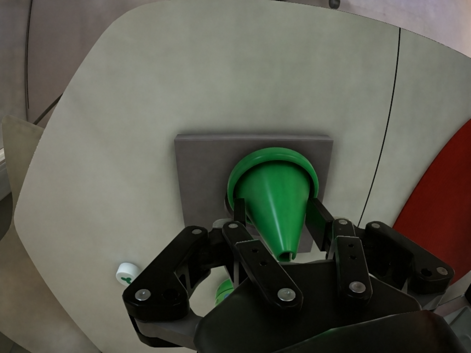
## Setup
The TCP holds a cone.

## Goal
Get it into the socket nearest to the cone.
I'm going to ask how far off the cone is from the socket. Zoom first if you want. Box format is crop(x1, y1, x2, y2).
crop(170, 80, 410, 320)
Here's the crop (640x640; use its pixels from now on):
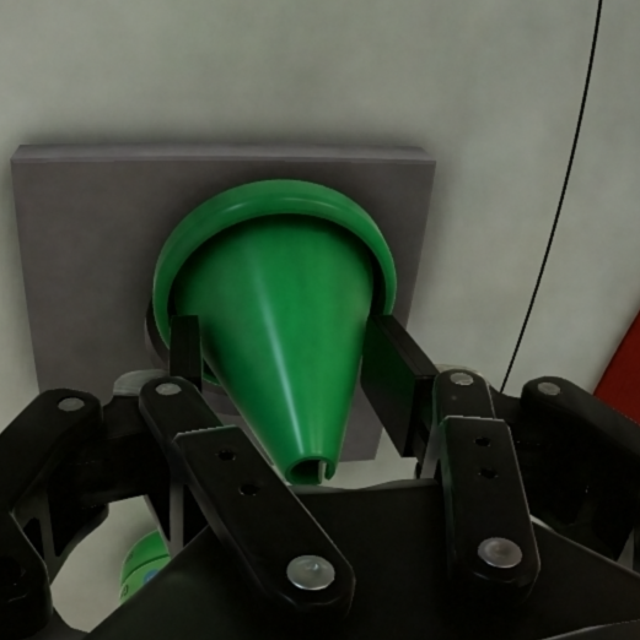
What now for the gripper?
Swing the cone's tail end 2° to the right and 5° toward the viewer, pivoting on its leading end. Move the cone 8.1 mm to the left and 18.8 mm away from the viewer. Then slide it straight in.
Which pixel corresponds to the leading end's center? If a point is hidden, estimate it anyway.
(273,286)
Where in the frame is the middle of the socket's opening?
(257,331)
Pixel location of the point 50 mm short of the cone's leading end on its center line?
(298,411)
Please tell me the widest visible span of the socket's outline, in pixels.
223 px
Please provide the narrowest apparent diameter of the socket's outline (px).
183 px
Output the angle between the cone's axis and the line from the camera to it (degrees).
37°
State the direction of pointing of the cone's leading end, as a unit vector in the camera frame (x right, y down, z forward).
[0.00, -0.55, 0.84]
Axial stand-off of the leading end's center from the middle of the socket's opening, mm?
6.6 mm
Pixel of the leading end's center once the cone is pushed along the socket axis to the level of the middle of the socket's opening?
(270,275)
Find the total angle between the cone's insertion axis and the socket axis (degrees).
6°
